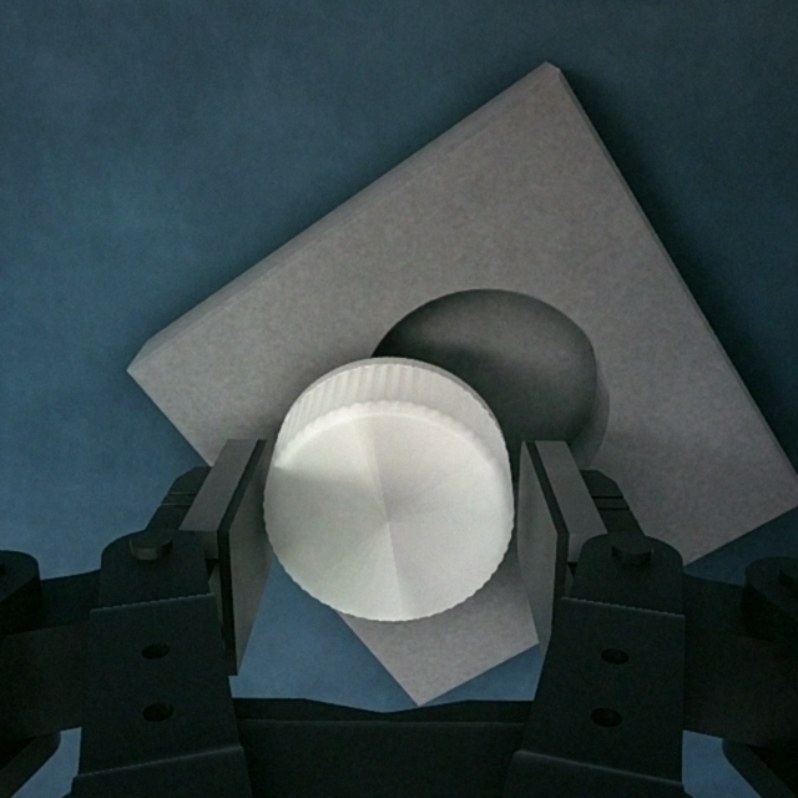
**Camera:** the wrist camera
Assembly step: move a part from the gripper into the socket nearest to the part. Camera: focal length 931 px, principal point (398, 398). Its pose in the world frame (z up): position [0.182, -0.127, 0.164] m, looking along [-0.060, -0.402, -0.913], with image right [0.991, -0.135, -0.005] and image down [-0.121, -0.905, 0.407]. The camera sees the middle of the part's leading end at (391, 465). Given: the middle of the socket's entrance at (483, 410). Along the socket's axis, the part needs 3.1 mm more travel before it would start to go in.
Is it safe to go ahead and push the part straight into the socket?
No. Move the part 16.8 mm right and 7.9 mm towards the camera. Then slide it straight in.
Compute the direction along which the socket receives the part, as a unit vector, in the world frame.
[0.00, 0.00, -1.00]
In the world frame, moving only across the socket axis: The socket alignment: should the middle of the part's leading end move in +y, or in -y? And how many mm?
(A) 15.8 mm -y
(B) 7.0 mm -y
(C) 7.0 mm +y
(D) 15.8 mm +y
C
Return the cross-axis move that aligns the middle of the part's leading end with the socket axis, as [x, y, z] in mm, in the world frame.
[17.2, 7.0, 0.0]
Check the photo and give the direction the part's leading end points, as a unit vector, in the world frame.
[0.01, -0.01, -1.00]
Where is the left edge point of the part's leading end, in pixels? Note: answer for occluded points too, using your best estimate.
(275, 473)
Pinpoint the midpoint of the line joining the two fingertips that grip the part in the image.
(395, 505)
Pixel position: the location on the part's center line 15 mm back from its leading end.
(389, 508)
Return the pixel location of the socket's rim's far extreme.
(489, 519)
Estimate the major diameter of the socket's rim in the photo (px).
251 px
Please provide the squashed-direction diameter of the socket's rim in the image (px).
229 px
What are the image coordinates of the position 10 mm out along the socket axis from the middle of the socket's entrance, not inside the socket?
(488, 435)
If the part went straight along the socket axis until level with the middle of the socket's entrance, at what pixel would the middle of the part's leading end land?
(392, 457)
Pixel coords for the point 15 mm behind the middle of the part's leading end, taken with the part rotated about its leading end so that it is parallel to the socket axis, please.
(390, 509)
